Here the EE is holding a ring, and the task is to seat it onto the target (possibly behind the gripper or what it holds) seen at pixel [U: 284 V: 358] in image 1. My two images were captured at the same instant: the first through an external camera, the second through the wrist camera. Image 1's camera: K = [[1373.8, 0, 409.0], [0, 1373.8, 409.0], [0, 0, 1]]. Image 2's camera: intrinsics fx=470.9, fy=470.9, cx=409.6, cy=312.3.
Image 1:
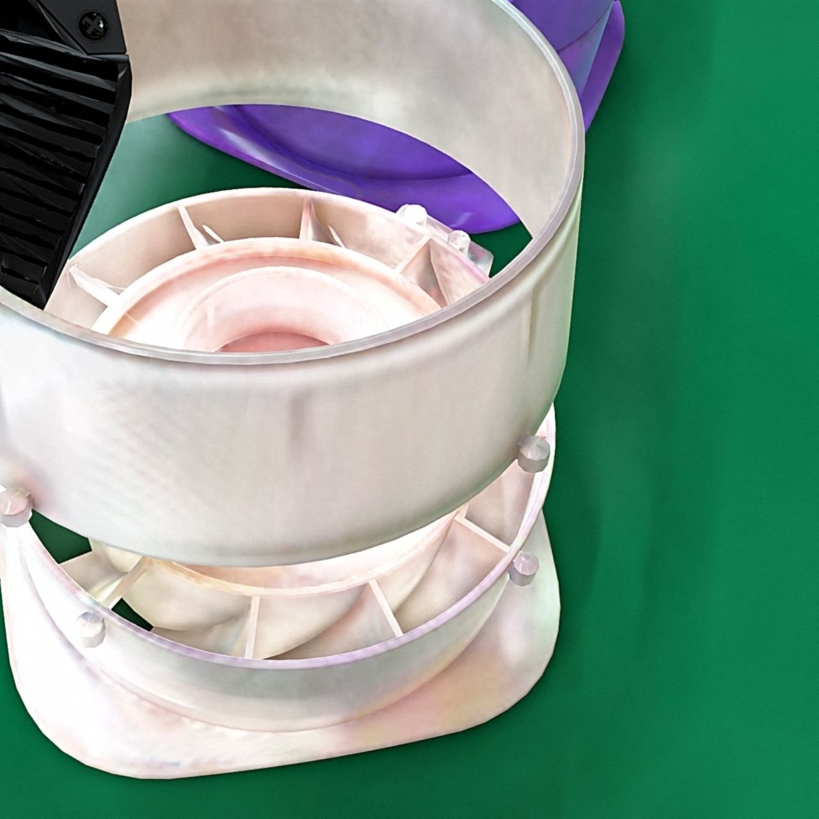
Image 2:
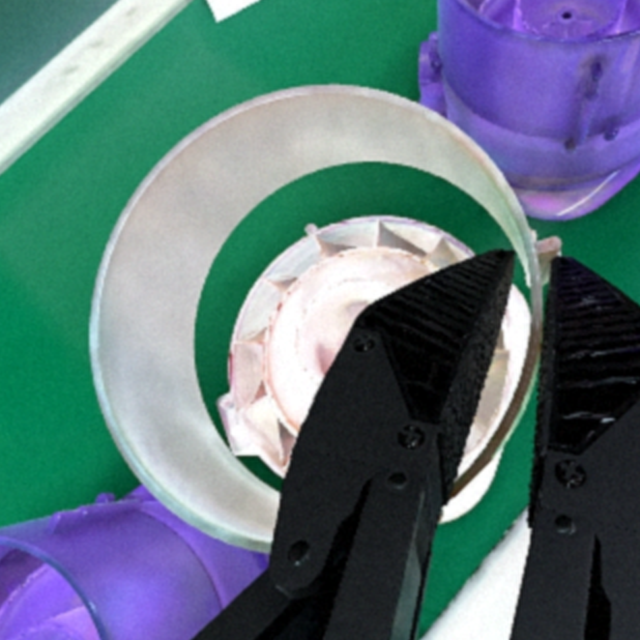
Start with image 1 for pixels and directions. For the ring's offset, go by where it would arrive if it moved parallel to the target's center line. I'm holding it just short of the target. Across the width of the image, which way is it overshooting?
To the left.
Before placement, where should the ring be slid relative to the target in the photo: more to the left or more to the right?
It should be slid more to the right.
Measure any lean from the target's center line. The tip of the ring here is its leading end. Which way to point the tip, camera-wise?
Away from the camera.
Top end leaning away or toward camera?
away
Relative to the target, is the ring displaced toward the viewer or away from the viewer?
Toward the viewer
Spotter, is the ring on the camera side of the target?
Yes
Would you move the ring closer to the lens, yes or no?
No
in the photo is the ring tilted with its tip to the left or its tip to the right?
right
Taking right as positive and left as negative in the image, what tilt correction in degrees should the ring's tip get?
-3°
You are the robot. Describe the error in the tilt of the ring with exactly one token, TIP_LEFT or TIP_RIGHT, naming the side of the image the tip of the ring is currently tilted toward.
TIP_RIGHT
